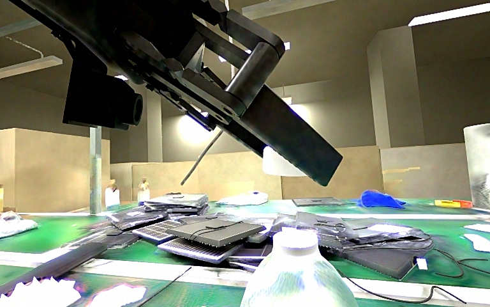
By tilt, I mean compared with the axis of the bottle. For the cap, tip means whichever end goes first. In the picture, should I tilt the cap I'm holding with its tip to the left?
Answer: No
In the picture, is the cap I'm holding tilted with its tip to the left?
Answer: Yes
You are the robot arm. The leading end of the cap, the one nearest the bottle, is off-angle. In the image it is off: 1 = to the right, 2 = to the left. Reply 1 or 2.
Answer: 2
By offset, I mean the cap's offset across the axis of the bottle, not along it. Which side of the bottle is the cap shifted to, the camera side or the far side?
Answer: The camera side, 3.9 mm.
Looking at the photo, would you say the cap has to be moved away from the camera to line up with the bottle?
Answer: Yes
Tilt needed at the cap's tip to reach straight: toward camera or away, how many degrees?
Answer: Toward, 7°
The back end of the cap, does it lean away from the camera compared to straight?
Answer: No
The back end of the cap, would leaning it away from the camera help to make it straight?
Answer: Yes
